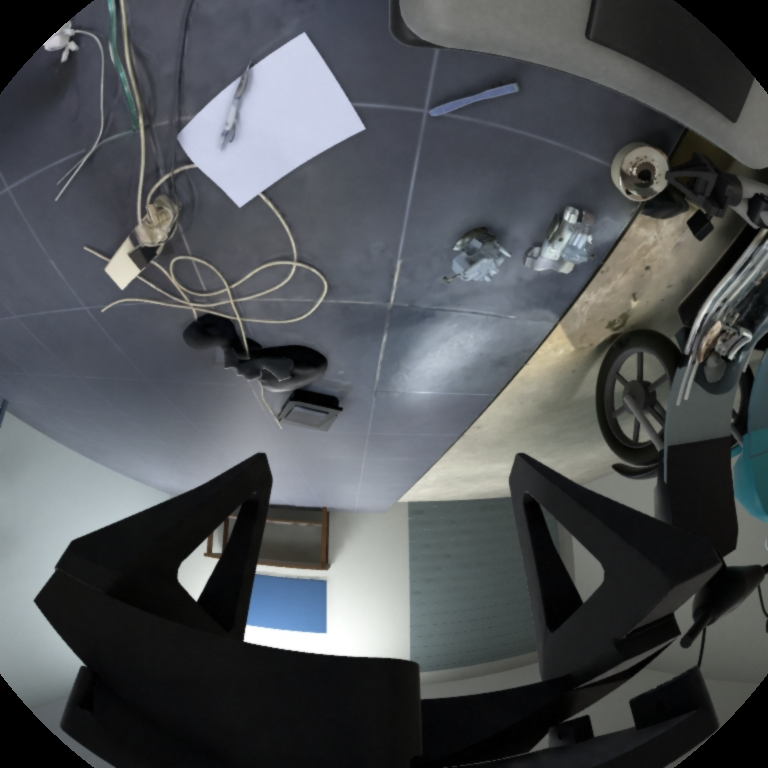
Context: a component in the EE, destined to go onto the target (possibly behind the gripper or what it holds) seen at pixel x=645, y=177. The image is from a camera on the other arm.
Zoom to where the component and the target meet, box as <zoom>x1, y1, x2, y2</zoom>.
<zoom>570, 100, 700, 230</zoom>
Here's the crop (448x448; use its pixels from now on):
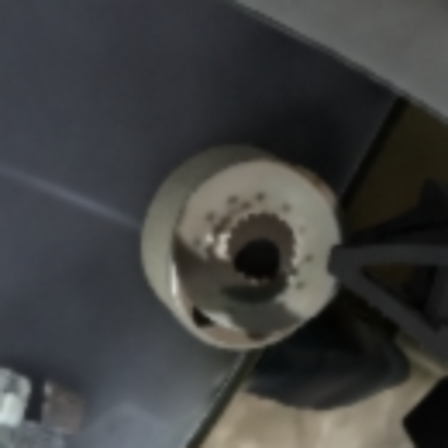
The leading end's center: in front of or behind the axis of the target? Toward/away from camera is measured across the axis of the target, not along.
In front
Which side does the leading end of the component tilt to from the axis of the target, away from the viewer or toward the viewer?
Away
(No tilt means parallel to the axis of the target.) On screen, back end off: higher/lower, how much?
Lower, 7°
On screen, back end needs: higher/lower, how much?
Higher, 7°
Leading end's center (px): [262, 247]
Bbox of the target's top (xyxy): [173, 175, 337, 350]
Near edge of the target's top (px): [198, 210]
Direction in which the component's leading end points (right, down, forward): [0.18, -0.90, 0.40]
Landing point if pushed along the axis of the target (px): [232, 219]
